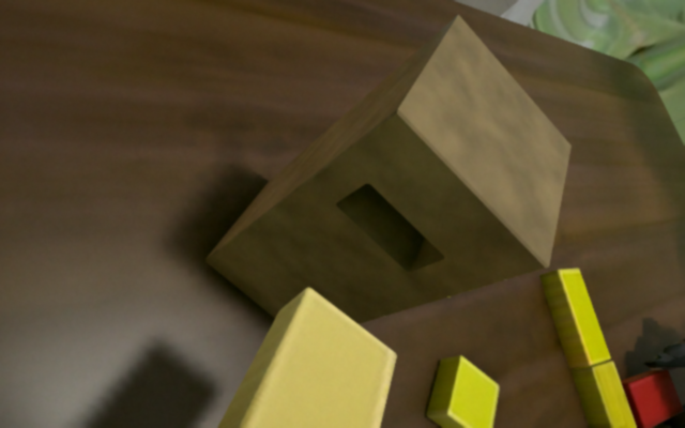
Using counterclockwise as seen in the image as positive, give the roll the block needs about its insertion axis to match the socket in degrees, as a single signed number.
-5
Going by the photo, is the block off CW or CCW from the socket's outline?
It's off 5° CCW.
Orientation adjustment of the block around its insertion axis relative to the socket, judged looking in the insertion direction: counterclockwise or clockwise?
clockwise
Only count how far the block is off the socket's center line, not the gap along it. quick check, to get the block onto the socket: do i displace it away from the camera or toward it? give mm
toward the camera, 12.0 mm
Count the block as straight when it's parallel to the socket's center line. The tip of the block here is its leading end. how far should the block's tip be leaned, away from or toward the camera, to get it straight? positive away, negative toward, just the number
-12°
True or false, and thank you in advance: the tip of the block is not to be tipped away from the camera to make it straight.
True
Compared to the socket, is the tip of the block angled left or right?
Left.
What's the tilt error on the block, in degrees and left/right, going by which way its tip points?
5° left
